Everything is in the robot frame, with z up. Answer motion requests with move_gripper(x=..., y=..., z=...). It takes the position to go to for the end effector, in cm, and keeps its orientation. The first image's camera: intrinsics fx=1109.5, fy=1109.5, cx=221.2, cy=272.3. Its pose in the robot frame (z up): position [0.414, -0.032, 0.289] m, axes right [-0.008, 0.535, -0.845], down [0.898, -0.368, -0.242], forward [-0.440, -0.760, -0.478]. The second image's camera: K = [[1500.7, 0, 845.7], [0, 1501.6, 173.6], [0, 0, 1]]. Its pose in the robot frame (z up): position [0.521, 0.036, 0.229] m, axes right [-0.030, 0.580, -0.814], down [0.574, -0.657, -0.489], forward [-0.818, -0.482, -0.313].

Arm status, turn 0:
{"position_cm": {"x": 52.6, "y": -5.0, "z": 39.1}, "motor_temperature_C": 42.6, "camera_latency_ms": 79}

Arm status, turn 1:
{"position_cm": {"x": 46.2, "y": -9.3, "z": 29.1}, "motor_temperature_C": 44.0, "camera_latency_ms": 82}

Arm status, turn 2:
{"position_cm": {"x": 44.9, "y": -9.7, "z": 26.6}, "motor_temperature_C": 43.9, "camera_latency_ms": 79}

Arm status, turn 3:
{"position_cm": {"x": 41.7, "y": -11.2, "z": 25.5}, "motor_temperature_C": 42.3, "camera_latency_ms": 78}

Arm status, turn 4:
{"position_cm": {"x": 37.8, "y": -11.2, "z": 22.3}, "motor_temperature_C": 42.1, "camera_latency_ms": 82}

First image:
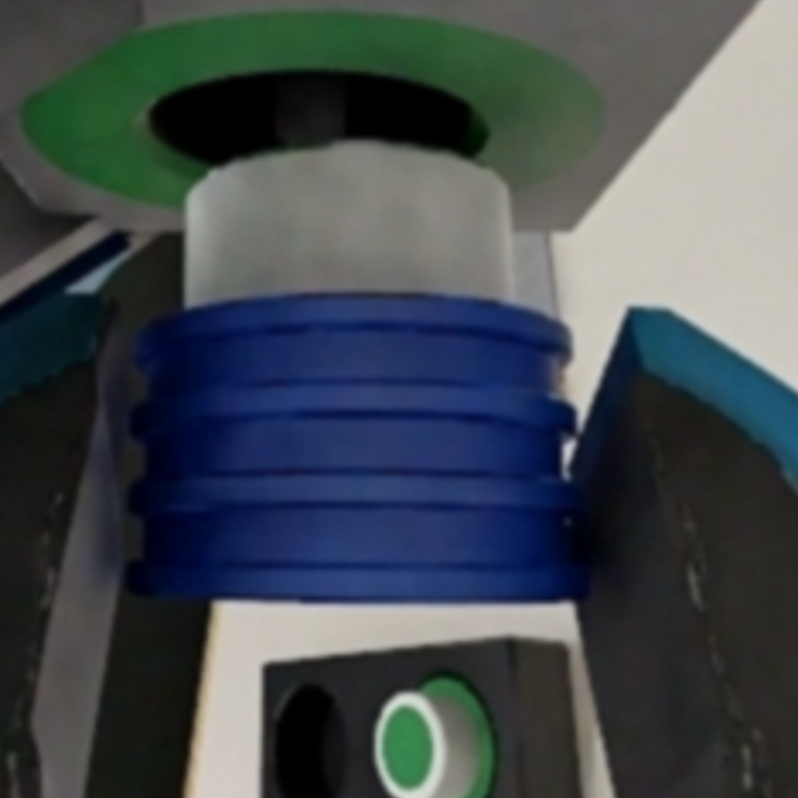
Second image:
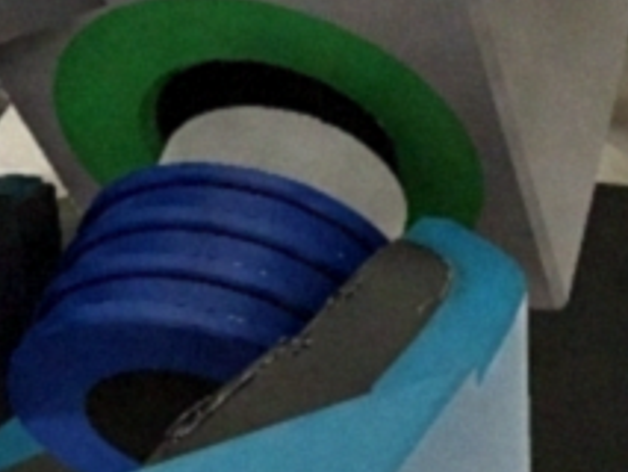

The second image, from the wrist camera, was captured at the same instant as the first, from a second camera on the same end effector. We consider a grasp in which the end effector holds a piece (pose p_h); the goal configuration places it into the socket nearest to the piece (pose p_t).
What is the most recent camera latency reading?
82 ms

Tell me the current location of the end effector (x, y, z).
{"x": 37.8, "y": -11.2, "z": 22.3}

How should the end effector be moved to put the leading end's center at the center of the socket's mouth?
move_gripper(x=37.2, y=-11.3, z=22.7)

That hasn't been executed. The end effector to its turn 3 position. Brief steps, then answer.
Now at {"x": 37.8, "y": -11.2, "z": 22.3}
Move by {"x": 3.9, "y": 0.0, "z": 3.2}
x: 37.8 + 3.9 = 41.7
y: -11.2 + 0.0 = -11.2
z: 22.3 + 3.2 = 25.5
So: move_gripper(x=41.7, y=-11.2, z=25.5)
